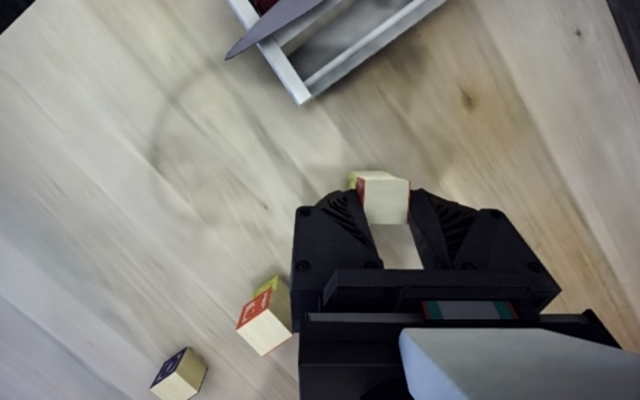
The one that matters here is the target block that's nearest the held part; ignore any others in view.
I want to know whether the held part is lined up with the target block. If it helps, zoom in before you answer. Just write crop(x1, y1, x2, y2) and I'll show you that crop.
crop(330, 140, 430, 240)
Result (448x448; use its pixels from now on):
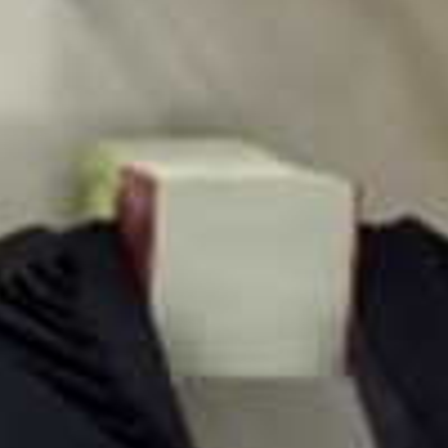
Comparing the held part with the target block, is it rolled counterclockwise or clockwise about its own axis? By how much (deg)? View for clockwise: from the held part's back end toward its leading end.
1° clockwise
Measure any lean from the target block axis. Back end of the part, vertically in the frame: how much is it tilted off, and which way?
6°, up
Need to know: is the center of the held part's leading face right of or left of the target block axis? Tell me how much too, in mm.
1 mm right
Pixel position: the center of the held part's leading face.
(207, 252)
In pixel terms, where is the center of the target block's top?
(198, 249)
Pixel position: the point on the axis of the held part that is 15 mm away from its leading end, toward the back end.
(228, 265)
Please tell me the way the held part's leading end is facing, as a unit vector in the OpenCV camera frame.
[-0.03, -0.14, 0.99]
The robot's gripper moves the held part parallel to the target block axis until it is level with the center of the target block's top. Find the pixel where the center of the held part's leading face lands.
(201, 247)
